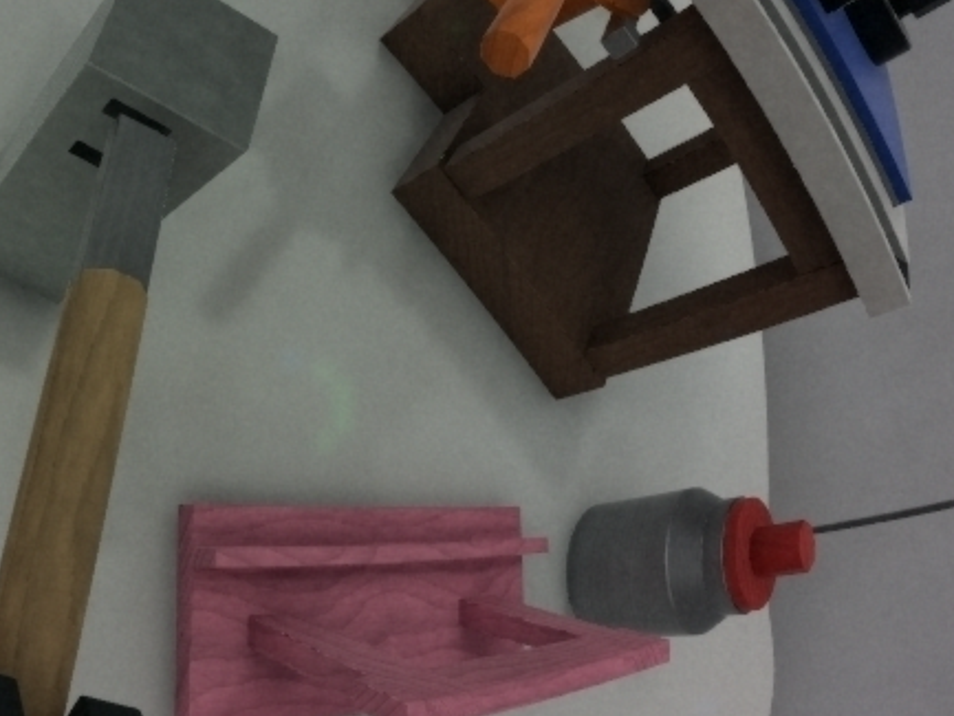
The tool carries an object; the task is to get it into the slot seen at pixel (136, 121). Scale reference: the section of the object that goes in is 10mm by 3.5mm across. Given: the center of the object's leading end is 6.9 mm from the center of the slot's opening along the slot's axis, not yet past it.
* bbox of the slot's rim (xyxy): [100, 97, 173, 143]
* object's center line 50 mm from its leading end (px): (75, 441)
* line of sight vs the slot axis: 53°
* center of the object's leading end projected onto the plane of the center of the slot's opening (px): (156, 99)

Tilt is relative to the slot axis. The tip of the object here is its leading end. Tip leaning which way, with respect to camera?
Away from the camera.

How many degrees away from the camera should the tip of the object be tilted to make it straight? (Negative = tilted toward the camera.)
-5°

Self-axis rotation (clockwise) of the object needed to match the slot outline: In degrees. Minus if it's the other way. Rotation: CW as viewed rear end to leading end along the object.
-3

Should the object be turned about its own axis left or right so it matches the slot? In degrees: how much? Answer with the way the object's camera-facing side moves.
left, 3°

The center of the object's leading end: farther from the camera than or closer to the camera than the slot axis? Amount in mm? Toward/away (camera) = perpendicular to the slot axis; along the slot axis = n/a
closer, 7.2 mm

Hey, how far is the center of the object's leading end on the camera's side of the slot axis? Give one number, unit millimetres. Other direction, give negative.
7.2
